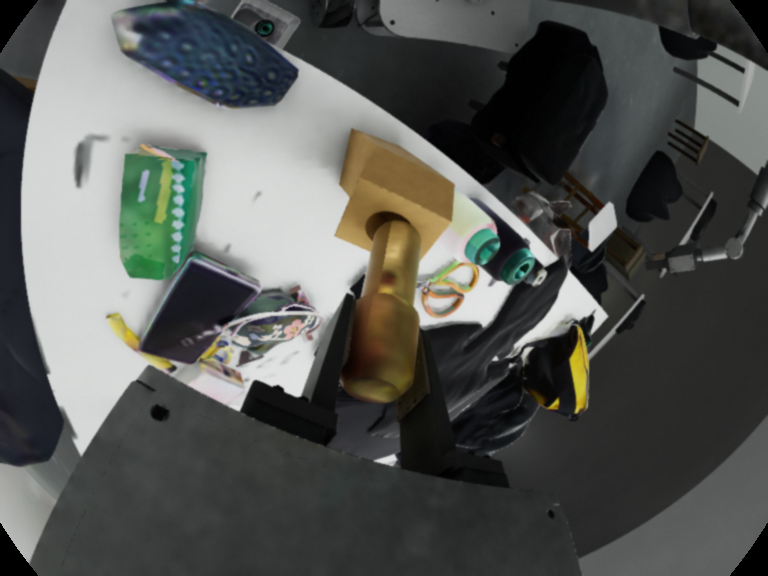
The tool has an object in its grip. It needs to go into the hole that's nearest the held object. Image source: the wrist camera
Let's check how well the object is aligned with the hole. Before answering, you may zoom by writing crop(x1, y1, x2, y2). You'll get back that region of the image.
crop(250, 160, 480, 390)
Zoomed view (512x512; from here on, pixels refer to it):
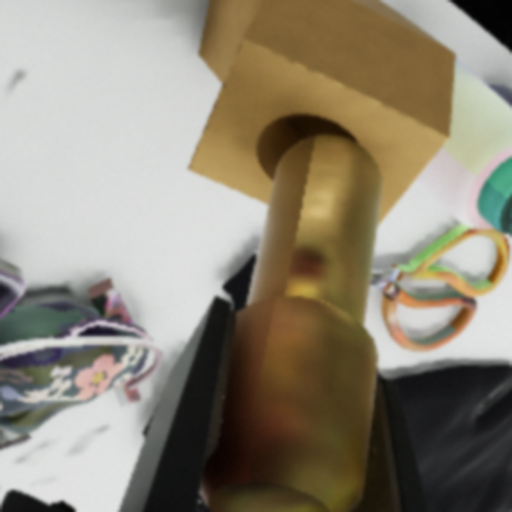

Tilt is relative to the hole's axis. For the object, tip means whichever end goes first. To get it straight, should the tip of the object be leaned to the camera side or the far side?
Lean it 9° to the camera side.

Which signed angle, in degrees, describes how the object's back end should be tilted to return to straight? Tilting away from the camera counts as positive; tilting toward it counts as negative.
+9°

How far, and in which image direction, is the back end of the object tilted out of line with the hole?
3° to the right

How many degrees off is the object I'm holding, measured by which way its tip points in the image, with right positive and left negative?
-3°

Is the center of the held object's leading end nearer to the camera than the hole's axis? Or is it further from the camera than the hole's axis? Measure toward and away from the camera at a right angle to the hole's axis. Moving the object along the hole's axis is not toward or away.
further

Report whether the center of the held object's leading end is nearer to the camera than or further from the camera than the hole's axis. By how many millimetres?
further, 2.6 mm

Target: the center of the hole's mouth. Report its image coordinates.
(310, 158)

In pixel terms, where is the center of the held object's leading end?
(329, 177)

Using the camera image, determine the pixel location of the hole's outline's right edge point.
(363, 173)

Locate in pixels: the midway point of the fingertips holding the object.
(282, 382)

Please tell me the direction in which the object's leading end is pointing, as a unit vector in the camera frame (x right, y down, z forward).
[0.13, -0.68, 0.72]

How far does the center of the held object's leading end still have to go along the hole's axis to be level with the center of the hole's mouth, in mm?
3.3 mm

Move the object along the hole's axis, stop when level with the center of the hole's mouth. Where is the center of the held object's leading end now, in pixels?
(331, 170)

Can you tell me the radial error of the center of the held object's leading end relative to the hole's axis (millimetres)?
7.9 mm
